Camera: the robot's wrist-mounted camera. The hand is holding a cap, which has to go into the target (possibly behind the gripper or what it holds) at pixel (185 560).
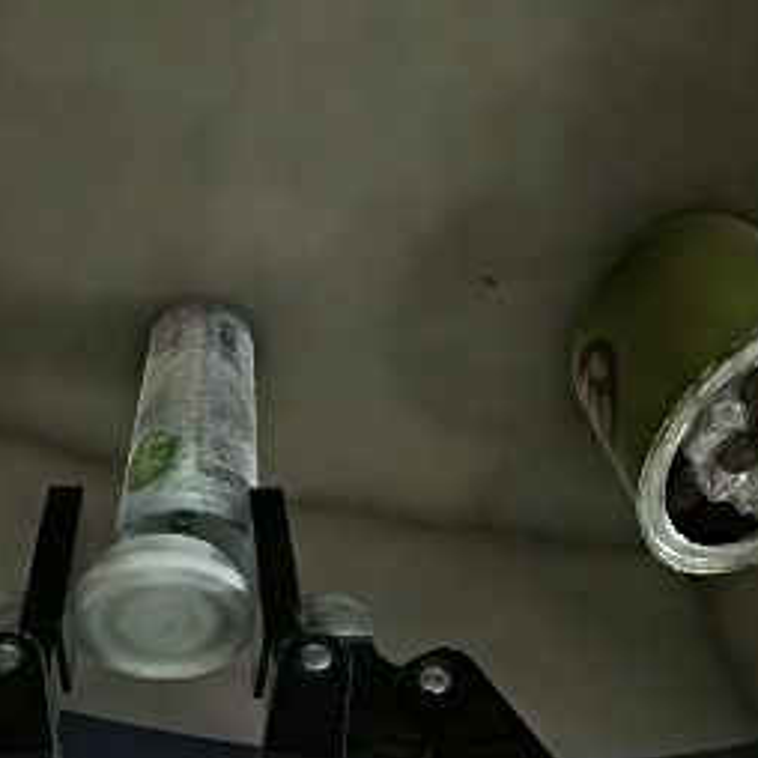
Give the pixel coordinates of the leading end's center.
(163, 582)
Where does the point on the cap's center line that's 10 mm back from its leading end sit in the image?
(162, 623)
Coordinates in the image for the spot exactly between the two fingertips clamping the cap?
(165, 517)
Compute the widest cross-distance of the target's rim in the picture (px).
138
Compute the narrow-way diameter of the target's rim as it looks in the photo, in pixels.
91
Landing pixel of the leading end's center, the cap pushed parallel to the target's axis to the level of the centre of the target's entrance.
(167, 544)
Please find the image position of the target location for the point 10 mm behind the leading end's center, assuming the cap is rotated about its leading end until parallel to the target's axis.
(159, 623)
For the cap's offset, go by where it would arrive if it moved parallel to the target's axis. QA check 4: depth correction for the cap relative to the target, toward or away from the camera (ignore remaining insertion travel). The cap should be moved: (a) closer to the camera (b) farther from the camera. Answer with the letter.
b
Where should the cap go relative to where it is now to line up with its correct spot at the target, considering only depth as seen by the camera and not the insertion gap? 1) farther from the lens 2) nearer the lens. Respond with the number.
1
